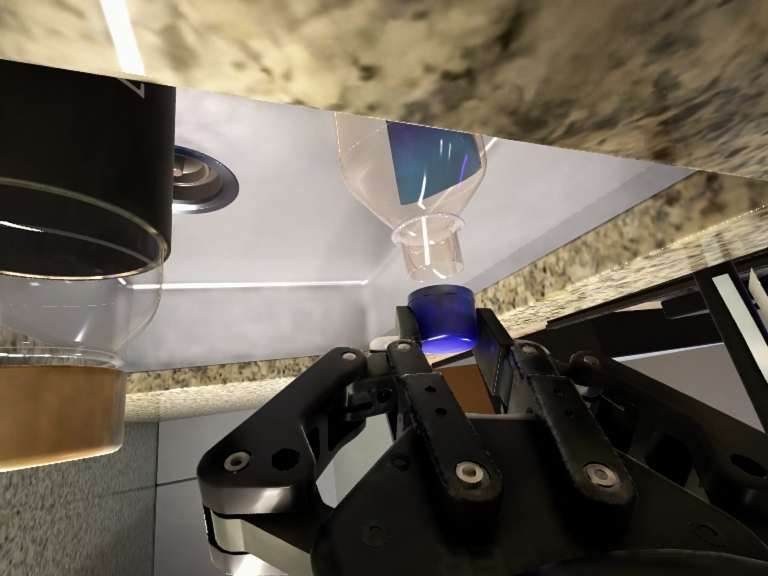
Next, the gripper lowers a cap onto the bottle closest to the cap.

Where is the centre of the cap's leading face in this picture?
(440, 297)

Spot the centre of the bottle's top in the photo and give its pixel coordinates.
(435, 272)

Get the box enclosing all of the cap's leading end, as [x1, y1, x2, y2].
[406, 284, 473, 308]

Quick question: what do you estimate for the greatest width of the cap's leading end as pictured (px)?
67 px

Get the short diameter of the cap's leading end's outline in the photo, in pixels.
24 px

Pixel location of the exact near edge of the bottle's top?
(433, 262)

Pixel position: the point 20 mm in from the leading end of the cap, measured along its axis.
(443, 339)

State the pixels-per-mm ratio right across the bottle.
2.3

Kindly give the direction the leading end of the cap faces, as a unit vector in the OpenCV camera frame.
[-0.01, -0.92, 0.40]

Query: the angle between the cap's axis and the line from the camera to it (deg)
69 degrees

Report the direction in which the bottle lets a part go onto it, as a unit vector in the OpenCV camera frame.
[-0.14, -0.95, 0.29]

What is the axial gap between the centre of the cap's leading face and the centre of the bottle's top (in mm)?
8.2 mm

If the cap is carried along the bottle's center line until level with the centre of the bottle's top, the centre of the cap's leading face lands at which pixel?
(436, 280)

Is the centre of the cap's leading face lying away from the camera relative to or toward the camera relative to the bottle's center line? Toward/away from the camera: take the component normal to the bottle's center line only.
away

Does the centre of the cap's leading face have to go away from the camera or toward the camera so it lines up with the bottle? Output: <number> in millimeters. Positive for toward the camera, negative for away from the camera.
+12.9

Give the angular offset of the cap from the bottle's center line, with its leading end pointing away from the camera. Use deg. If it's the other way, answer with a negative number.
+7

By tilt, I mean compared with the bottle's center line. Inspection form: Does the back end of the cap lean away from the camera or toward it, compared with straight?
The back end leans 7° toward the camera.

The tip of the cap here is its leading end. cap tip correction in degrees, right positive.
-6

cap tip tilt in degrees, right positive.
6
